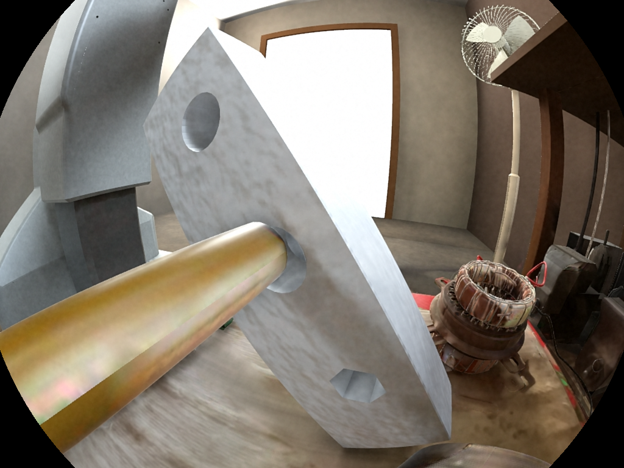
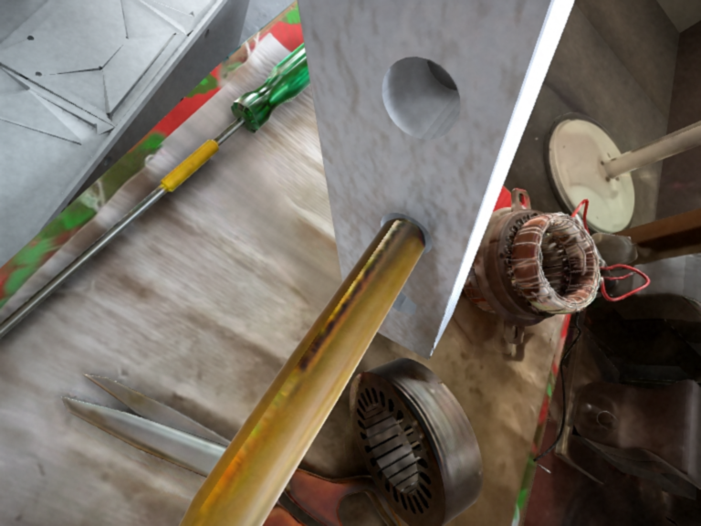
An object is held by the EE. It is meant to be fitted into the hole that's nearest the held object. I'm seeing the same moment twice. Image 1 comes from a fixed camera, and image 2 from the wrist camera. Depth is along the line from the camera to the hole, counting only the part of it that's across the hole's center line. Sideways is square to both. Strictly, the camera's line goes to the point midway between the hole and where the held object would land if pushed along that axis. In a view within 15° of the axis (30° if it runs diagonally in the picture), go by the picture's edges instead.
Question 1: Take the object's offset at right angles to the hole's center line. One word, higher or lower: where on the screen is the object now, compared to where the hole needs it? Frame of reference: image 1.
higher
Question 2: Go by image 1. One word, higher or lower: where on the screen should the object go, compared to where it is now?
lower
